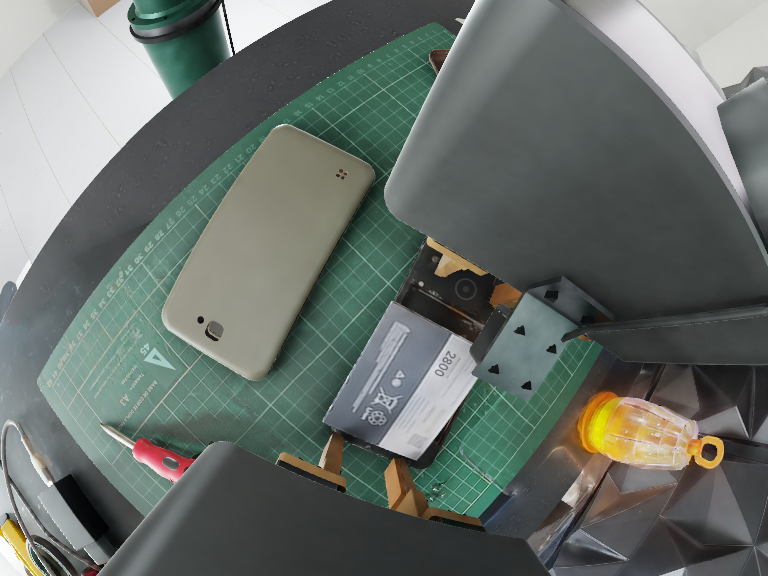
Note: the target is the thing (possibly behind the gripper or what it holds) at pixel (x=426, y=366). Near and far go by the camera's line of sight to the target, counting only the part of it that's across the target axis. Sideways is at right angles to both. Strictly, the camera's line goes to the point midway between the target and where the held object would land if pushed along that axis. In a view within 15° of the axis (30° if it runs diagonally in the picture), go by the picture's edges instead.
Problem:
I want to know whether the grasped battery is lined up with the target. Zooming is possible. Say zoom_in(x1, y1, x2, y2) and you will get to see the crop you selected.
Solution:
zoom_in(210, 186, 600, 576)
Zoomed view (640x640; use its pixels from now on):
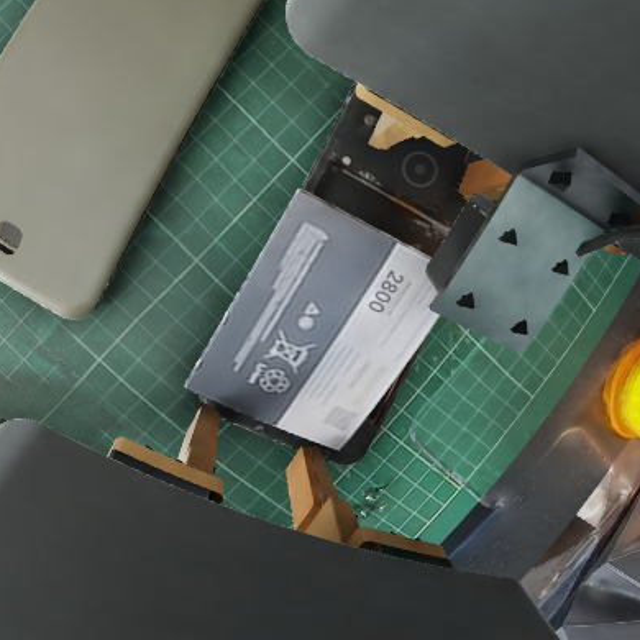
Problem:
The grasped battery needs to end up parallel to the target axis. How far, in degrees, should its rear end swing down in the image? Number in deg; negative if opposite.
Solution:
-20
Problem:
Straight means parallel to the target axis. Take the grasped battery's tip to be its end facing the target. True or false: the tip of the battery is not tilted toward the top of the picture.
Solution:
False
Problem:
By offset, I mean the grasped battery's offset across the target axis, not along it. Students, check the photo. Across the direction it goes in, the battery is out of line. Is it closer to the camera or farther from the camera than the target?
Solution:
Closer
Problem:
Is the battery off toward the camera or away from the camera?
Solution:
toward the camera
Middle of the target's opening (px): [356, 296]
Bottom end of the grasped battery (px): [320, 333]
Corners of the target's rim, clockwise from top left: [331, 154], [469, 233], [377, 425], [225, 361]
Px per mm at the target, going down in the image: 2.8
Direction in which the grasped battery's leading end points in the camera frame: [0.00, -0.18, 0.98]
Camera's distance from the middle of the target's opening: 19.6 cm
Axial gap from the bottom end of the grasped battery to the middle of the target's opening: 18.1 mm
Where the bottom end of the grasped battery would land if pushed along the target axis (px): [307, 323]
